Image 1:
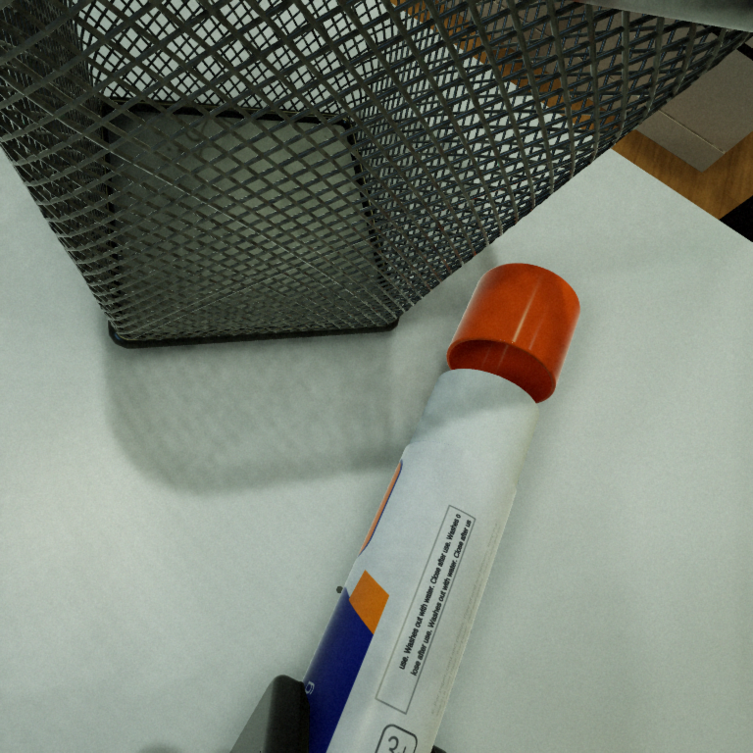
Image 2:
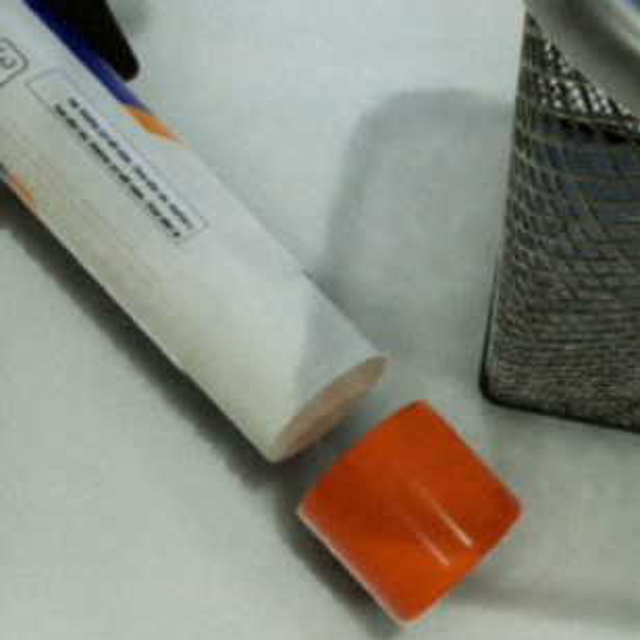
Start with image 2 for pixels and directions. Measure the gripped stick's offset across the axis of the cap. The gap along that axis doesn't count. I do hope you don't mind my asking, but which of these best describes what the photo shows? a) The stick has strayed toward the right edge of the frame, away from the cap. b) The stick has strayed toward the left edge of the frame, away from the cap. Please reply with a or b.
a
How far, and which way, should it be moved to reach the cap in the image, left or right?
1.1 mm left
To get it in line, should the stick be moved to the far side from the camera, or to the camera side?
To the far side from the camera, 1.3 mm.
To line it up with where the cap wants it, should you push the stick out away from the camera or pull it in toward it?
Push out
